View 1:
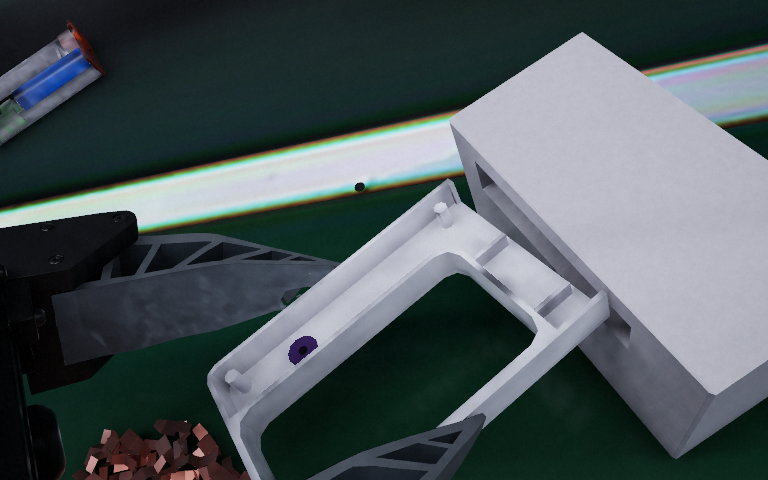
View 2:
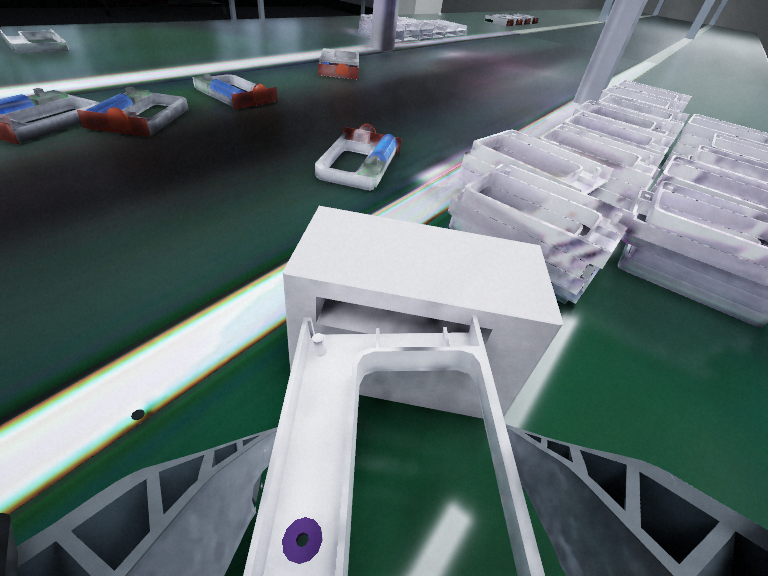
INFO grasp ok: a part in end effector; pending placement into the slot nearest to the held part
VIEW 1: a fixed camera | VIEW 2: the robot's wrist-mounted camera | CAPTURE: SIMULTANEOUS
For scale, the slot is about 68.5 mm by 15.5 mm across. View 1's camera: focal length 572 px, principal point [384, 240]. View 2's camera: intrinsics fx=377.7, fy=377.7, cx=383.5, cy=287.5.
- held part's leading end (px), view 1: [520, 239]
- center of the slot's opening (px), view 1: [545, 247]
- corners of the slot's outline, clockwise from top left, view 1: [474, 160], [631, 327], [628, 349], [482, 189]
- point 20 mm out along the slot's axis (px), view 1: [487, 285]
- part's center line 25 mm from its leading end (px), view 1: [454, 294]
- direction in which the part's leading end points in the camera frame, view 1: [0.77, -0.62, 0.13]
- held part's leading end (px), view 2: [389, 326]
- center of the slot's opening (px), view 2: [400, 326]
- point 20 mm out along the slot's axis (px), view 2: [394, 367]
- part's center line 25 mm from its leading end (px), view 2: [390, 381]
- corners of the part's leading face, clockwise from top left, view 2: [303, 317], [476, 314], [472, 335], [307, 337]
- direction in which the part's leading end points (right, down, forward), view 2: [0.00, -0.65, 0.76]
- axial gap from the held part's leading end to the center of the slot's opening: 5.0 mm
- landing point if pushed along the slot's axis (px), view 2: [391, 317]
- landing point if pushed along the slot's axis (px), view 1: [534, 230]

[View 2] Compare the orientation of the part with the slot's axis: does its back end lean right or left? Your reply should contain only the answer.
right

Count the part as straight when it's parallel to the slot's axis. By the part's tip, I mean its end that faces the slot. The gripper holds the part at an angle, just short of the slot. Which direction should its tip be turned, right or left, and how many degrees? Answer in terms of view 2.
Right, 8 degrees

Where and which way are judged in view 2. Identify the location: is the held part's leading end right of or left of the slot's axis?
left

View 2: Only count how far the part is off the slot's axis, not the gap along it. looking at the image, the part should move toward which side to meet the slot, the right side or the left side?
the right side

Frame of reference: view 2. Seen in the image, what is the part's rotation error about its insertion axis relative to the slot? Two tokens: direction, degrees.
anticlockwise 8

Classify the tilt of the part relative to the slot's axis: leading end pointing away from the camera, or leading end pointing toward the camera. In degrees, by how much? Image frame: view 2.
1° away

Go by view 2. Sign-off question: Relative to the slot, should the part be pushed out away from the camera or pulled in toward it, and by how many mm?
Out away from the camera, 4.4 mm

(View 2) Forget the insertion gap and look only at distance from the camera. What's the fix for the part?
Move it away from the camera.

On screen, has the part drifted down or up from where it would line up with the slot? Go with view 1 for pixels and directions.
Up
